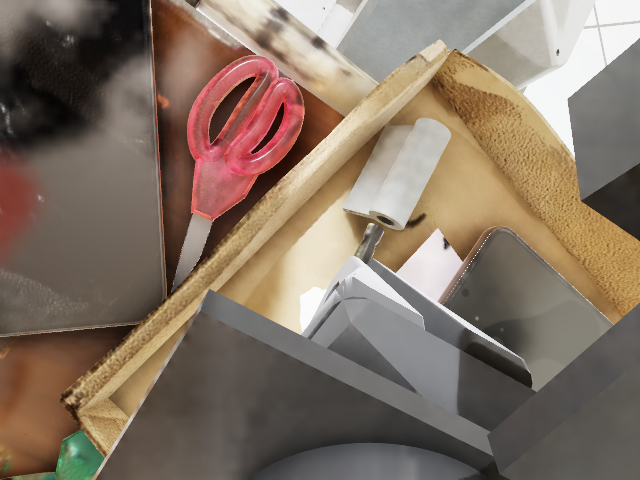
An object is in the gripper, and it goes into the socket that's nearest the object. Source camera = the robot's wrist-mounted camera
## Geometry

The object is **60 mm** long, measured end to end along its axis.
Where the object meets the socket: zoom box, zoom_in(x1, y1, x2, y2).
zoom_in(320, 190, 420, 290)
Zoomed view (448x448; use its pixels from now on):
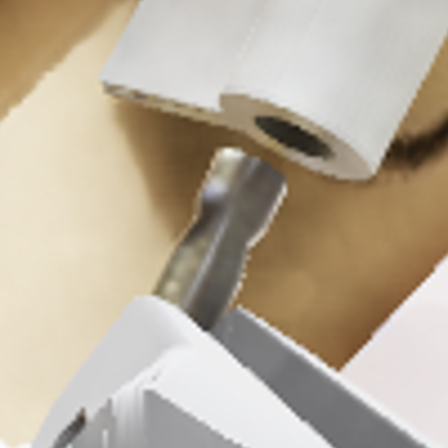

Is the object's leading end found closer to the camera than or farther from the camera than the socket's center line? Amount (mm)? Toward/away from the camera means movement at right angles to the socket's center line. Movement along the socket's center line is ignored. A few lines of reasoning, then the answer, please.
Leading end at (256, 161), socket at (294, 137)
Gap along the axis ≈ 2.8 mm
Pushed straight in, it lands at (271, 132)
Its miss has a component of 5.9 px farther from the camera
Scale that way ≈ 3.04 px/mm
Offset = 5.9 / 3.04 = 1.9 mm
So: farther, 1.9 mm

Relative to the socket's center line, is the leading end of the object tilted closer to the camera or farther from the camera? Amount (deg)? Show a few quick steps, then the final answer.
Leading end at (256, 161)
10 mm back along its center line: (204, 263)
If it were straight, that would be at (203, 263)
The difference has a component of 0.3 px closer to the camera
At about 2.27 px/mm, that's 0.3 / 2.27 = 0.1 mm
Its rear end leans asin(0.1 / 10) = 1° that way, so its leading end points farther from the camera
So: farther, 1 deg

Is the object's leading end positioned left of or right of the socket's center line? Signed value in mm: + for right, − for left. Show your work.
Leading end at (256, 161), socket at (294, 137)
Gap along the axis ≈ 2.8 mm
Pushed straight in, it lands at (271, 132)
Its miss has a component of 22.1 px left
Scale that way ≈ 11.8 px/mm
Offset = 22.1 / 11.8 = 1.9 mm
So: -1.9

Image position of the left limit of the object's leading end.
(221, 144)

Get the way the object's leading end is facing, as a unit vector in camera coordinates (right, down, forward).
[0.46, -0.87, 0.18]

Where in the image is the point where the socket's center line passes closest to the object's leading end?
(278, 166)

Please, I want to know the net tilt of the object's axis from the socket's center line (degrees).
1 deg
